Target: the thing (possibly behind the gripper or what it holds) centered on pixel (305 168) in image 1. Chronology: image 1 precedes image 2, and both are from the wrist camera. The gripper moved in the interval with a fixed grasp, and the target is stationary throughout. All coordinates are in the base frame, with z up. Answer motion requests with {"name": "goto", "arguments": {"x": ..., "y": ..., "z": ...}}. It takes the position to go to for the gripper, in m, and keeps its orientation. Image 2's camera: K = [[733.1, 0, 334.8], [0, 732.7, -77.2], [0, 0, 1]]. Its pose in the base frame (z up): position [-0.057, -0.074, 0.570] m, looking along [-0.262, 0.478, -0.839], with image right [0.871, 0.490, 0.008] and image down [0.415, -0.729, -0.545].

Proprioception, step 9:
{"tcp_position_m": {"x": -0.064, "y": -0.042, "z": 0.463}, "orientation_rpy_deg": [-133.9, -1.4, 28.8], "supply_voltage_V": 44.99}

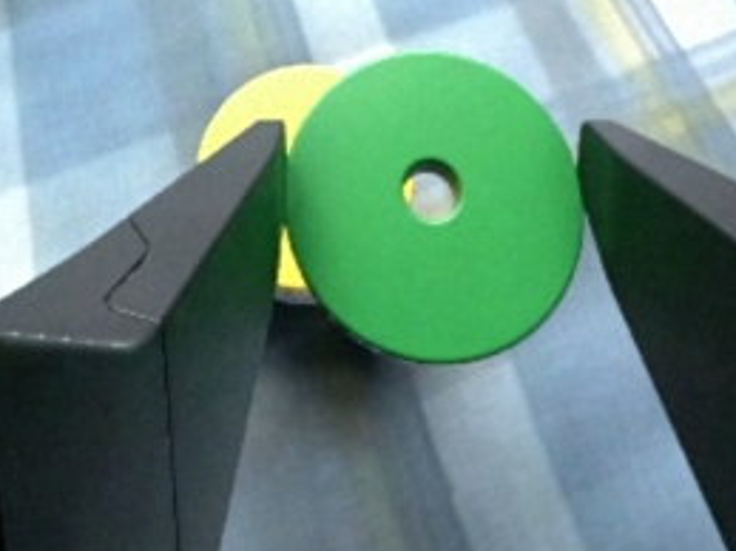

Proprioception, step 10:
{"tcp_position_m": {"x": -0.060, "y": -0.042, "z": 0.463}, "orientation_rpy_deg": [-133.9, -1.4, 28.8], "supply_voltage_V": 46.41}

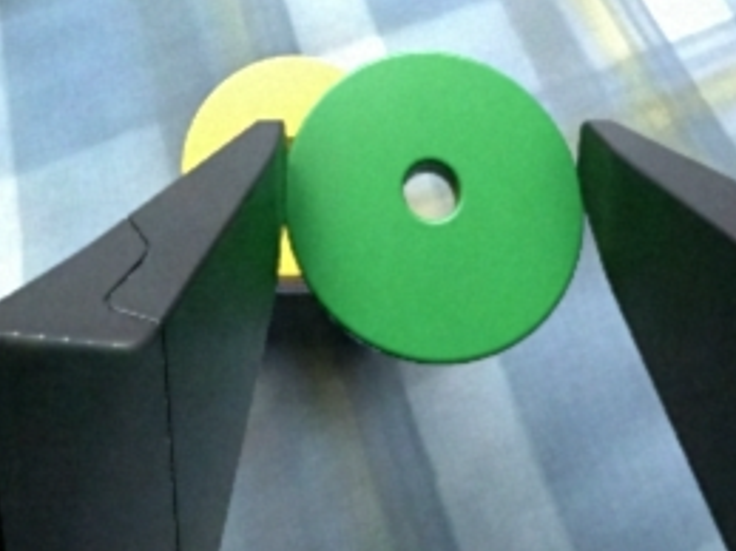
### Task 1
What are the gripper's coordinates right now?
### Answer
{"x": -0.060, "y": -0.042, "z": 0.463}
